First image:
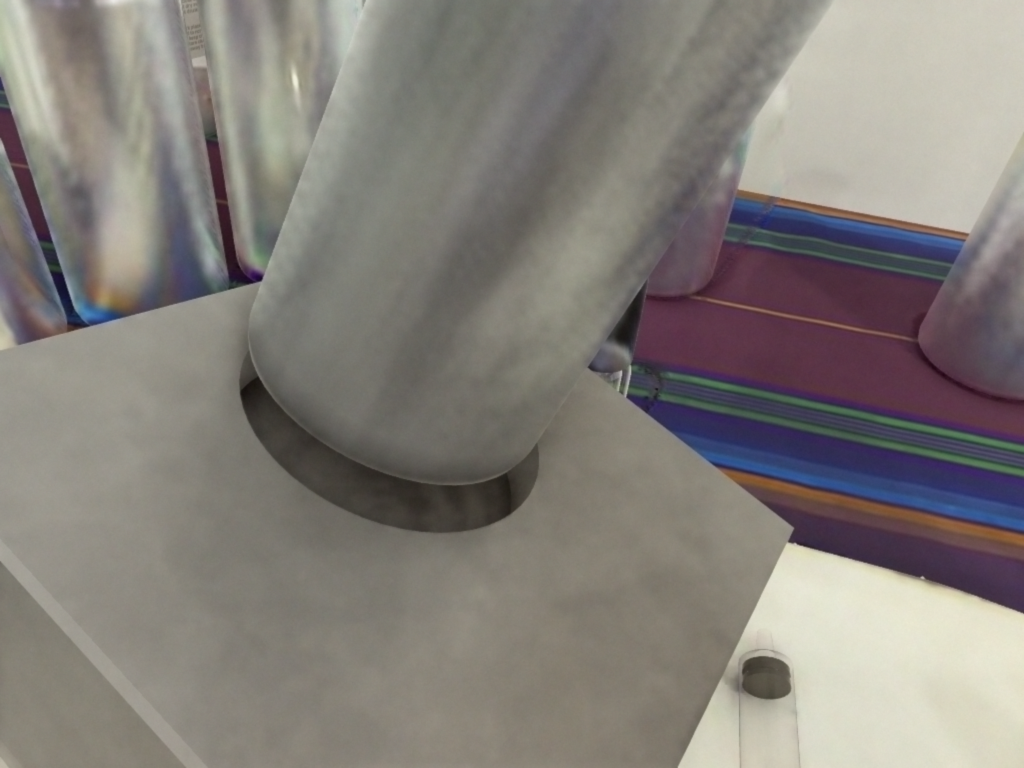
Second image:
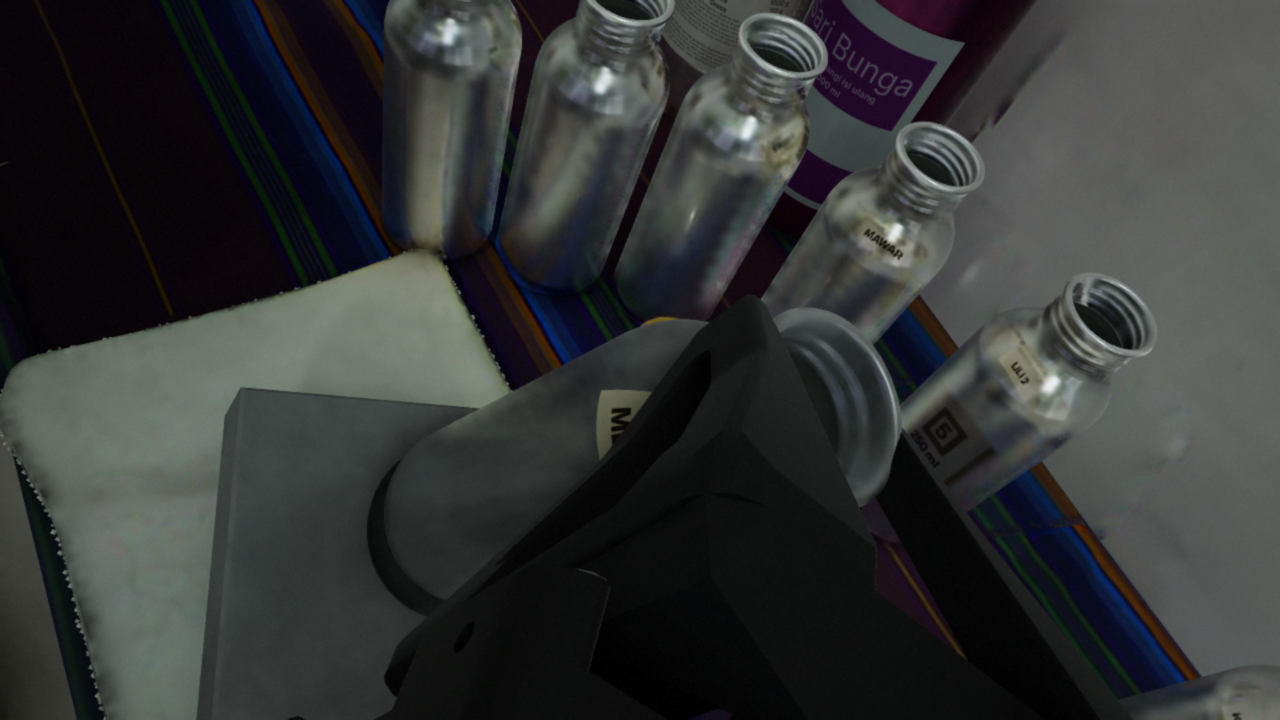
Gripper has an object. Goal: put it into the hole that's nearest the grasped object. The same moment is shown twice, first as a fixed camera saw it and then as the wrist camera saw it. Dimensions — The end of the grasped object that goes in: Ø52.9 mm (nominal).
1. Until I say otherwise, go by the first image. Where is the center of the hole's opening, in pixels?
[399, 409]
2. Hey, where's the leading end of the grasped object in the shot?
[398, 375]
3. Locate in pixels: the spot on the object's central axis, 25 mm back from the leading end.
[457, 259]
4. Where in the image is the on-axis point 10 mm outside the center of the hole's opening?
[419, 366]
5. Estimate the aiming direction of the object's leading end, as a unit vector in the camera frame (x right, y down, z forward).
[-0.45, 0.73, 0.51]
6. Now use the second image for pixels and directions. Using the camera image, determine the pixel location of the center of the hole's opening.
[457, 528]
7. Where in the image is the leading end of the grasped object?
[468, 513]
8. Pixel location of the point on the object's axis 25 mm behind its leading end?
[503, 502]
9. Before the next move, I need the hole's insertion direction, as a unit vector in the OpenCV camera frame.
[-0.51, 0.28, 0.81]
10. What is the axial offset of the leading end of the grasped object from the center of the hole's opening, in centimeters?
0.36
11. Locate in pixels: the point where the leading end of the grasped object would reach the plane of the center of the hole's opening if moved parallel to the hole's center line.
[464, 515]
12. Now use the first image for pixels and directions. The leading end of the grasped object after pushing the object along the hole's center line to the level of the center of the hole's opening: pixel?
[391, 391]
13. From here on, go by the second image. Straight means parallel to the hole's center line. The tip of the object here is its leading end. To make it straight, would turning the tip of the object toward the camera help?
No
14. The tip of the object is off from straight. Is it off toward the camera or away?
toward
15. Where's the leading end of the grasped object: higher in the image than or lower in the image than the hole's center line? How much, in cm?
0.29 cm higher
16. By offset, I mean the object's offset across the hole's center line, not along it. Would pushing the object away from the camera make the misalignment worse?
Yes
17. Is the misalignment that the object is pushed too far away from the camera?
Yes
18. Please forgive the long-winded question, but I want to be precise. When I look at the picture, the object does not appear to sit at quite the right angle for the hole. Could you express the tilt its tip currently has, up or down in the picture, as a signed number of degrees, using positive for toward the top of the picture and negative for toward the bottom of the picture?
+2°
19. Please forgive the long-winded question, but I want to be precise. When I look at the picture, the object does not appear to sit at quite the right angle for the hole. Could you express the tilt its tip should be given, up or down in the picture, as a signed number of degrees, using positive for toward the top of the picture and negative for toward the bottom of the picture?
-2°
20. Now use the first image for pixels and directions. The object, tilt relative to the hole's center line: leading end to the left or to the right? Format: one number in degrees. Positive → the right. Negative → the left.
-2
